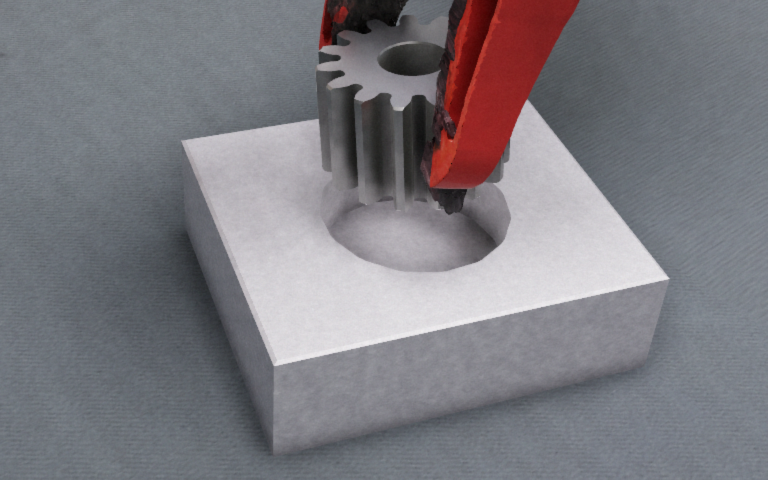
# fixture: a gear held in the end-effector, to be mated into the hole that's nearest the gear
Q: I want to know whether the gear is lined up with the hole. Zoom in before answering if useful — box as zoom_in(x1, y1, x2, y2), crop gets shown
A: zoom_in(250, 30, 650, 430)
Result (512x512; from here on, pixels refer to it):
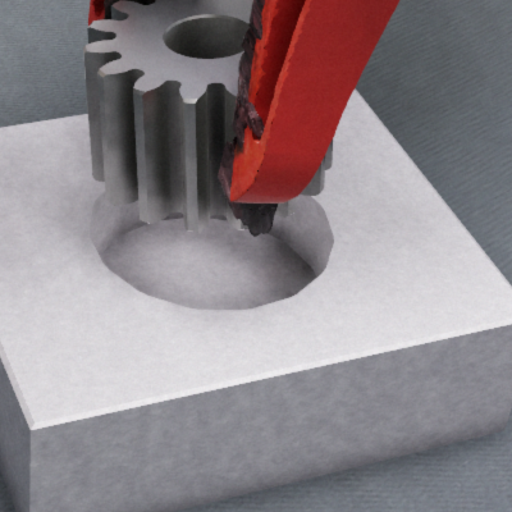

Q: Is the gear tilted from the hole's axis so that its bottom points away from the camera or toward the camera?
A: Toward

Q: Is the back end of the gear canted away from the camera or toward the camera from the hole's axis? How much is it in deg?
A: Away, 3 degrees

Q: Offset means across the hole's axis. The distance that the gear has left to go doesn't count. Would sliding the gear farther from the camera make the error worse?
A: No

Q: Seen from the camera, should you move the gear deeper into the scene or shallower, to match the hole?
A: Deeper

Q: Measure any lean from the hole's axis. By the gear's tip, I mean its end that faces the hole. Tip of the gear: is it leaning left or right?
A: Right.

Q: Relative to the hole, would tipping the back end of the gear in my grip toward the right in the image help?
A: Yes
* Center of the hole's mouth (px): (211, 228)
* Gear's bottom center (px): (211, 164)
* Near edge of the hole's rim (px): (203, 309)
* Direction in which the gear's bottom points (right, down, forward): [0.03, 0.80, 0.60]
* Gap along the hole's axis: 16.1 mm
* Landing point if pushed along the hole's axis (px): (204, 235)
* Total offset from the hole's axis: 2.4 mm
